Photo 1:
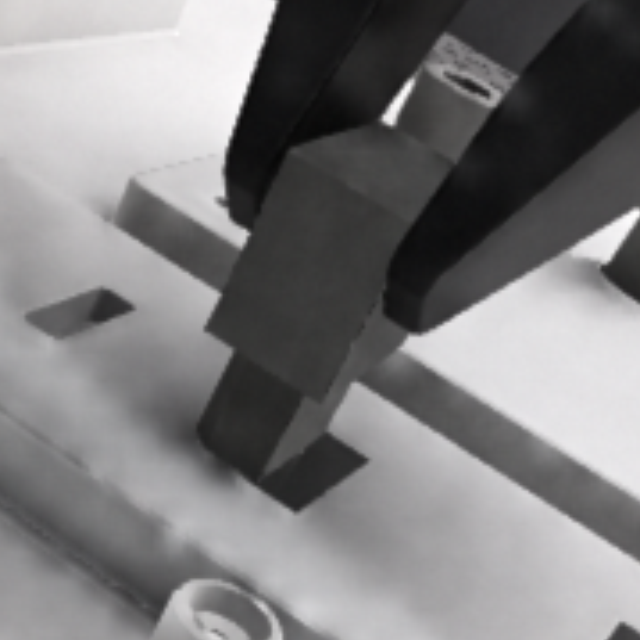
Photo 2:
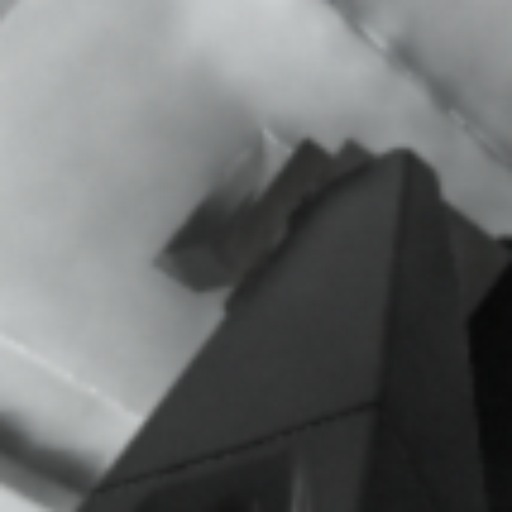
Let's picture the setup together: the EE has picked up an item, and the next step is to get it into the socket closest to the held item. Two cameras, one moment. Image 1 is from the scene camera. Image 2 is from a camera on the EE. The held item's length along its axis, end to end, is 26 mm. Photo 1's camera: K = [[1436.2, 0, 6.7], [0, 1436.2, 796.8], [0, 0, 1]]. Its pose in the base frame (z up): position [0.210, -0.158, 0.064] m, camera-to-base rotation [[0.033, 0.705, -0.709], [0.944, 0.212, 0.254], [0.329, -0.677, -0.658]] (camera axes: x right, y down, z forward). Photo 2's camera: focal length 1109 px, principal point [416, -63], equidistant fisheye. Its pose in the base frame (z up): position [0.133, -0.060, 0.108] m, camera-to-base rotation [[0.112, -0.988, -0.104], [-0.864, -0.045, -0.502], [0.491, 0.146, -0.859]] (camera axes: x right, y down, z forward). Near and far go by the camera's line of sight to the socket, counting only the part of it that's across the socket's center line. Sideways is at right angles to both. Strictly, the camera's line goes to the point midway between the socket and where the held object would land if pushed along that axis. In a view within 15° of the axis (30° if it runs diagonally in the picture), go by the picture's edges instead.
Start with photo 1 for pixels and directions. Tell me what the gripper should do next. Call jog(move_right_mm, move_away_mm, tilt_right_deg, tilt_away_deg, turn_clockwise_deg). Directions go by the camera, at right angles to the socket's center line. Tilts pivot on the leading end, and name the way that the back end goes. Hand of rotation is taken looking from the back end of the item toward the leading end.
jog(4.0, 2.7, 0, 1, 0)
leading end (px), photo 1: [257, 434]
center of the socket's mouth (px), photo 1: [293, 456]
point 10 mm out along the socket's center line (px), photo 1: [342, 366]
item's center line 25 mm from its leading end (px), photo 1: [389, 182]
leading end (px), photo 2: [286, 216]
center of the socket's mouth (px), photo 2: [239, 221]
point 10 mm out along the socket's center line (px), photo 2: [275, 257]
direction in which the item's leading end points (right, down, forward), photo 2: [-0.50, -0.13, 0.86]
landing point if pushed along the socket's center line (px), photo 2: [280, 211]
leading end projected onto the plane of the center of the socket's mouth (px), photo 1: [250, 448]

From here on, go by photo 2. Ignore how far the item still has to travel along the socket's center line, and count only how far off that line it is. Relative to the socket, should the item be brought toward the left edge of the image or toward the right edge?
It should be brought toward the left edge.

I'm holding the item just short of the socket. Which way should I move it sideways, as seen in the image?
Left.
